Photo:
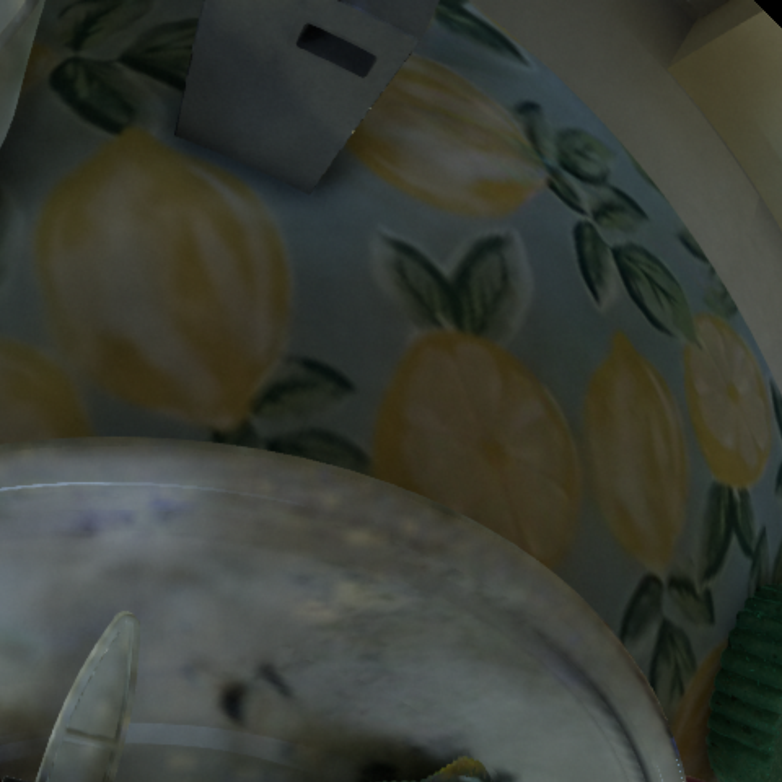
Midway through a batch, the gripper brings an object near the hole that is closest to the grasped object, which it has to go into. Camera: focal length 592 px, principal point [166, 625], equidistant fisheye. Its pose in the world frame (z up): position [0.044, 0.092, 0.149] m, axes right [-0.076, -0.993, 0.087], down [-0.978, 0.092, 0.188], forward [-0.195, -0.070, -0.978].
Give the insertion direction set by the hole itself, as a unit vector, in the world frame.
[0.88, -0.47, 0.00]
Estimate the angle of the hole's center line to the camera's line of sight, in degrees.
40.5
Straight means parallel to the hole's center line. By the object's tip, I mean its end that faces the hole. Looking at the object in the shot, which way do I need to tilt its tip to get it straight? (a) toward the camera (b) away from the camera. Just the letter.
a
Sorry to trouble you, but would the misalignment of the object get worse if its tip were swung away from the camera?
Yes
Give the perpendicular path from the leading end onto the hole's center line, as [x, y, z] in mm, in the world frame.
[4.7, 8.8, -1.4]
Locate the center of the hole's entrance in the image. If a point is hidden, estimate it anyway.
[336, 50]
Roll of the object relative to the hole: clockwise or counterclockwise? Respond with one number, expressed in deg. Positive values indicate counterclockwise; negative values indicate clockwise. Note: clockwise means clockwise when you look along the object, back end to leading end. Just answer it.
-10.2
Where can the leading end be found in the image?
[130, 613]
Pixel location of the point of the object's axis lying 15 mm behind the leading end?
[100, 701]
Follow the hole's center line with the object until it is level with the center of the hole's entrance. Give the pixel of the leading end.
[382, 69]
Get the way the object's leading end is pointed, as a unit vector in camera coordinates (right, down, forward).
[0.33, -0.94, -0.12]
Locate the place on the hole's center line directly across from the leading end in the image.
[71, 587]
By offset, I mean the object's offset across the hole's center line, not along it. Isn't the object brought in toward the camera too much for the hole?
Yes
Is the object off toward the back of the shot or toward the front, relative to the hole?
Toward the front
